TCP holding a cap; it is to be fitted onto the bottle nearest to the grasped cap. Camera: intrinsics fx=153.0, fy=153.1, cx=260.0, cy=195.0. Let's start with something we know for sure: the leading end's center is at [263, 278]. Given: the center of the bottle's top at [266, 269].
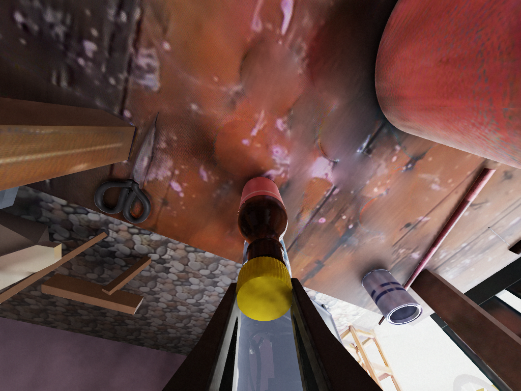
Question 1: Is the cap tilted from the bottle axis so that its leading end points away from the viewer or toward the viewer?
Away
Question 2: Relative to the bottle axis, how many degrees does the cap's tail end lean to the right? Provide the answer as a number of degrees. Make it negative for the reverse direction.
-0.7
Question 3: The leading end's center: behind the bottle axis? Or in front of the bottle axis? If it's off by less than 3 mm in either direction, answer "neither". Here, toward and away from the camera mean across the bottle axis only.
neither
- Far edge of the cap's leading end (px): [265, 299]
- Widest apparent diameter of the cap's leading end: 52 px
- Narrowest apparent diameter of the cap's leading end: 43 px
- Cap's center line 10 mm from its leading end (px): [264, 292]
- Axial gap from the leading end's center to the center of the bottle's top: 6.2 mm
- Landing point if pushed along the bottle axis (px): [263, 270]
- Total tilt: 8.8°
